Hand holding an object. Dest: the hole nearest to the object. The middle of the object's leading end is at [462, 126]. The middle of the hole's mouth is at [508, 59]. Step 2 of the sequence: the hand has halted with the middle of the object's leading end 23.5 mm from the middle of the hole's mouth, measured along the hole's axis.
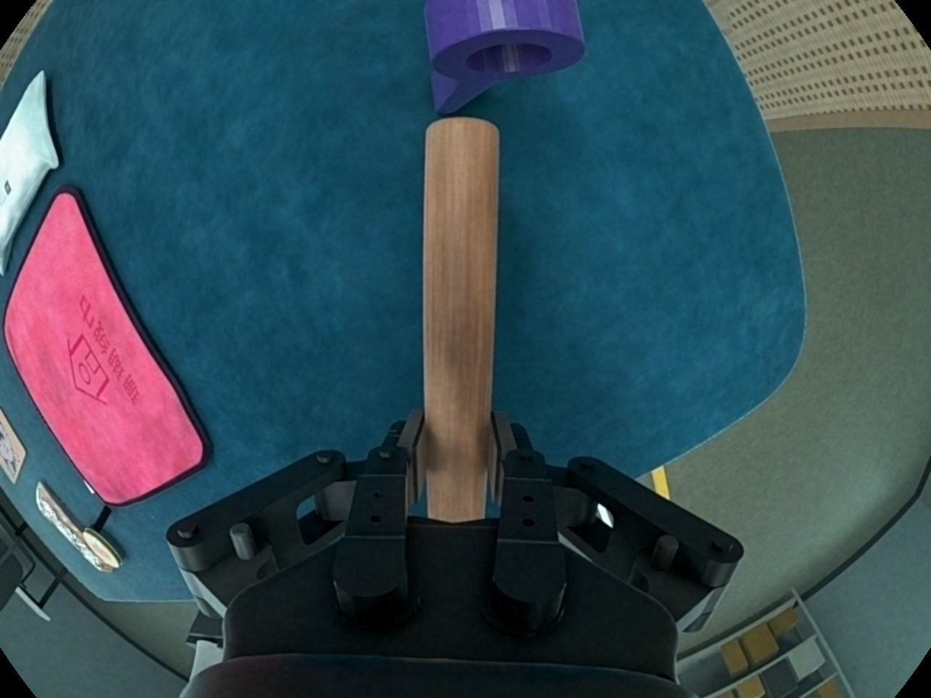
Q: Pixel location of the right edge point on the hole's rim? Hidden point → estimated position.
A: [552, 56]

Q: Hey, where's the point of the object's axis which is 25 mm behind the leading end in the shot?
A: [461, 195]

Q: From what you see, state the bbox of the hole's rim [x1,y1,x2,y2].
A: [464, 43, 552, 72]

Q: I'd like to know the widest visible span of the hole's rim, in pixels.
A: 88

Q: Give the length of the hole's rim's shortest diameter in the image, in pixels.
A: 28

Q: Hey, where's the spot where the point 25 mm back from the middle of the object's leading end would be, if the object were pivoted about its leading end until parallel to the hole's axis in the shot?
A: [471, 195]

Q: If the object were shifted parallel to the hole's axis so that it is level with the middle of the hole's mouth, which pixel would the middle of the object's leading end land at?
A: [454, 65]

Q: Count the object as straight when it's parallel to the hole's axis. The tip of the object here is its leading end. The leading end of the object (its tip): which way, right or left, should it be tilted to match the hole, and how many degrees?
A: Left, 8°

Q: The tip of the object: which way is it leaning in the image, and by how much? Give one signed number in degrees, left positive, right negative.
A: -8°

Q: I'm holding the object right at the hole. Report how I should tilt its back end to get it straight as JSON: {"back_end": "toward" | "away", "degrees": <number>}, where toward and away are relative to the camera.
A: {"back_end": "away", "degrees": 7}

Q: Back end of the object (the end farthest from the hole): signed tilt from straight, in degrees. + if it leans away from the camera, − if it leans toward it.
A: -7°

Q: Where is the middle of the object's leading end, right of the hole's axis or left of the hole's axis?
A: Left

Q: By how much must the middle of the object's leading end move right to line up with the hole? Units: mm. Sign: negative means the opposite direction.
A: 19
